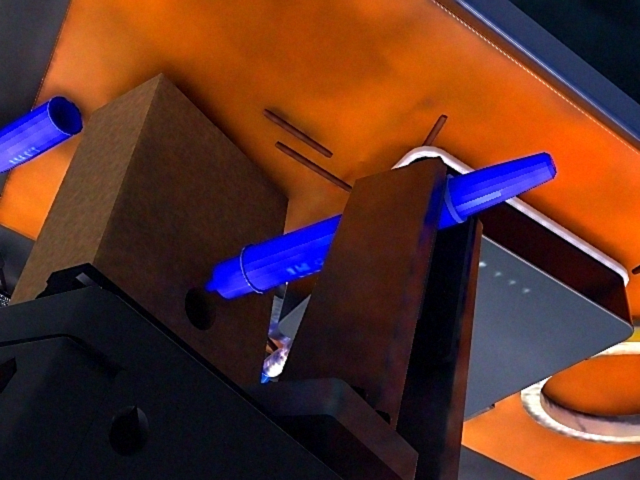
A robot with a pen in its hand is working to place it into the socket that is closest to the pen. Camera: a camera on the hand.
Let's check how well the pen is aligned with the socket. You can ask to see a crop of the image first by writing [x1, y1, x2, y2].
[150, 190, 310, 350]
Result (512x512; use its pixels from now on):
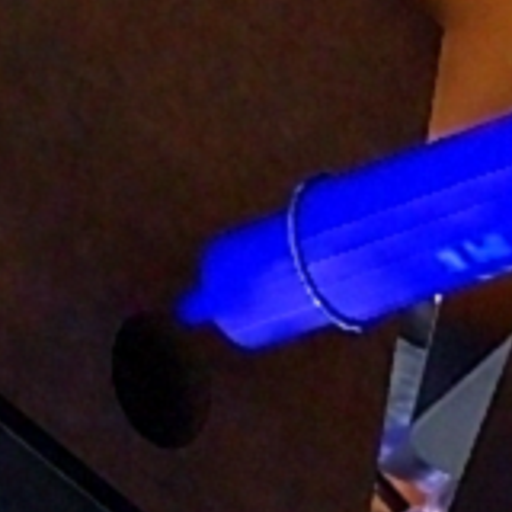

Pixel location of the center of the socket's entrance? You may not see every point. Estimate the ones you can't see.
[163, 378]

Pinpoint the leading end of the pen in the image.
[179, 312]

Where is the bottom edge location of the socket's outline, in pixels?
[184, 447]

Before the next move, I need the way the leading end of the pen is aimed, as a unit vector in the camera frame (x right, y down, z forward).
[-0.83, 0.30, 0.47]

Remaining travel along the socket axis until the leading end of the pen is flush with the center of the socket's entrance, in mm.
2 mm

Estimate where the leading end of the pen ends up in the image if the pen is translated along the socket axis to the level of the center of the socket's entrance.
[165, 317]

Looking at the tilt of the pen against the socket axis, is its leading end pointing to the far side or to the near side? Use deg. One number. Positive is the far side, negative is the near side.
-1

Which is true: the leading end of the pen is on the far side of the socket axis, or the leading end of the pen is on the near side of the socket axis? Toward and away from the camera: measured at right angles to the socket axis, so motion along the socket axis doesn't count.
far side

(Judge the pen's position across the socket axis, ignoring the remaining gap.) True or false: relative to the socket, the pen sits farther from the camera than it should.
True
